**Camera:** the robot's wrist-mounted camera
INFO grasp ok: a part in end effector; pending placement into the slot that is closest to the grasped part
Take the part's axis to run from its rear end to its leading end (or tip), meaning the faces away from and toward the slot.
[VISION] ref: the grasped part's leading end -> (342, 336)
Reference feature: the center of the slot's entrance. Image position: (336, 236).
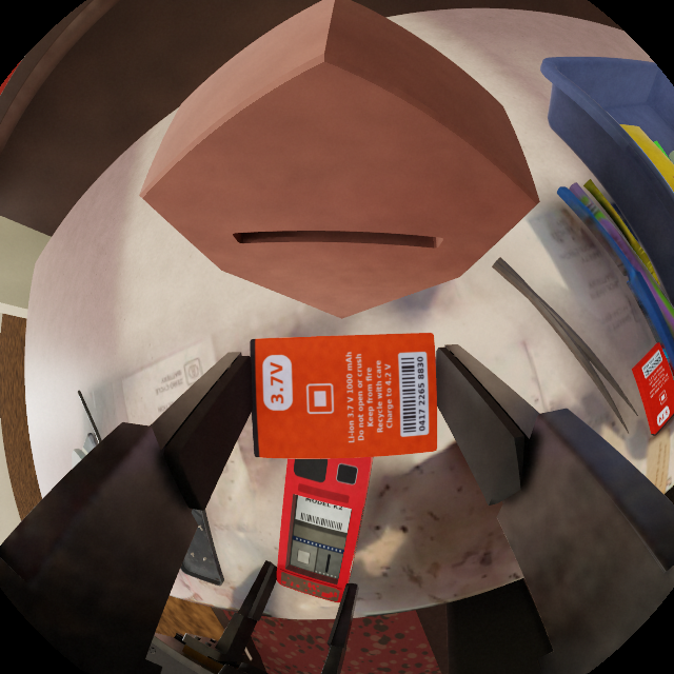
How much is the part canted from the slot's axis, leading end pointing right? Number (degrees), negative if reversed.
-4
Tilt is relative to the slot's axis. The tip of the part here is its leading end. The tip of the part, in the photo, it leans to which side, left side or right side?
left
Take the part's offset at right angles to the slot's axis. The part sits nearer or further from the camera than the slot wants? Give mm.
Further, 15.6 mm.
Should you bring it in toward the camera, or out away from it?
In toward the camera
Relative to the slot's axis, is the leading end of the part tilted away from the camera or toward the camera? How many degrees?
toward, 1 degree
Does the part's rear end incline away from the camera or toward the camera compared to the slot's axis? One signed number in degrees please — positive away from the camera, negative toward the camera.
1
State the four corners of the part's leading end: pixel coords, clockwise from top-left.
(248, 338), (434, 331), (429, 334), (254, 340)
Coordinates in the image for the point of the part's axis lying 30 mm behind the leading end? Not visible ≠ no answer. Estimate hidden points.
(345, 443)
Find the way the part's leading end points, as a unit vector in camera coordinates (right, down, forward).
[-0.03, -0.99, 0.12]
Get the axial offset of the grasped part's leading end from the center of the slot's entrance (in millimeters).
22.4 mm
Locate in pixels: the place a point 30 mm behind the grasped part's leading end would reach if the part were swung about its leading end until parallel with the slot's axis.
(337, 443)
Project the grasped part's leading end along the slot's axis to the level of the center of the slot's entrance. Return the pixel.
(344, 261)
